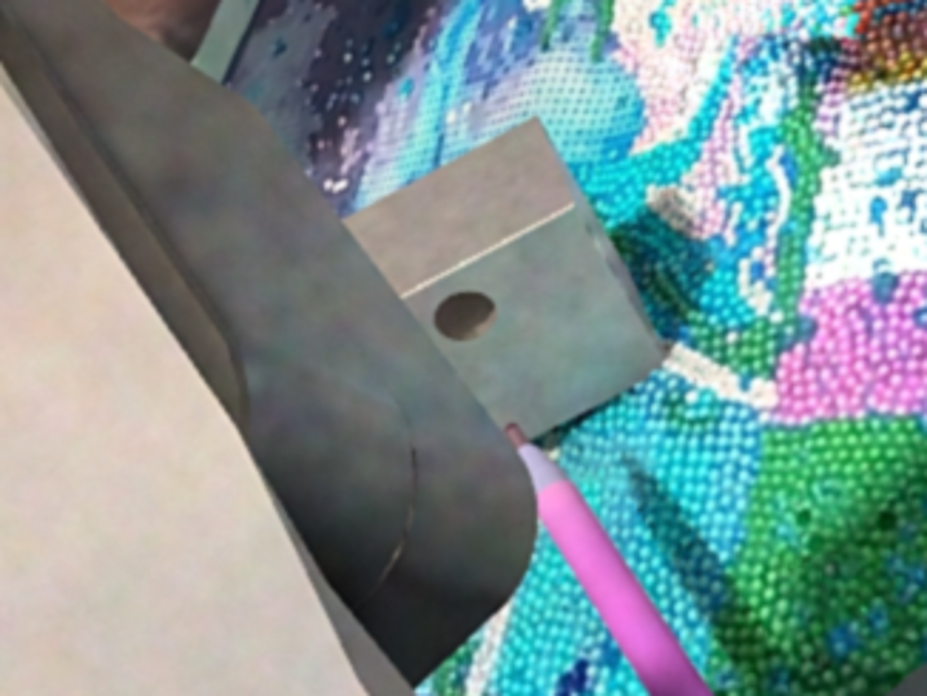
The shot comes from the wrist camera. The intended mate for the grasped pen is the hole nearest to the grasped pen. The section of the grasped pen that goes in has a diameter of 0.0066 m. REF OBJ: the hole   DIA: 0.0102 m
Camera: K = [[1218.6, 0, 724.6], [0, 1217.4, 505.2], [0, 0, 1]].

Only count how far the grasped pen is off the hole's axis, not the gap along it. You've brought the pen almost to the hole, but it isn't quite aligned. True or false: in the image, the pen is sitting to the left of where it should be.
False

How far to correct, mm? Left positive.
2 mm

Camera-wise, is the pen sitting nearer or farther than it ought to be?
farther

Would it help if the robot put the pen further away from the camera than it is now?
No

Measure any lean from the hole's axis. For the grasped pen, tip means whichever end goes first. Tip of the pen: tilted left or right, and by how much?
Left by 11°
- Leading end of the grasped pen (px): [510, 428]
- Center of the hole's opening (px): [465, 316]
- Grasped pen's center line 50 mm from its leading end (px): [660, 663]
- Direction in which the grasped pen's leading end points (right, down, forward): [-0.50, -0.67, 0.55]
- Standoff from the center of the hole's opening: 19 mm
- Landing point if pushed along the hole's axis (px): [485, 349]
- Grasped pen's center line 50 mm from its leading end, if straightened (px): [593, 690]
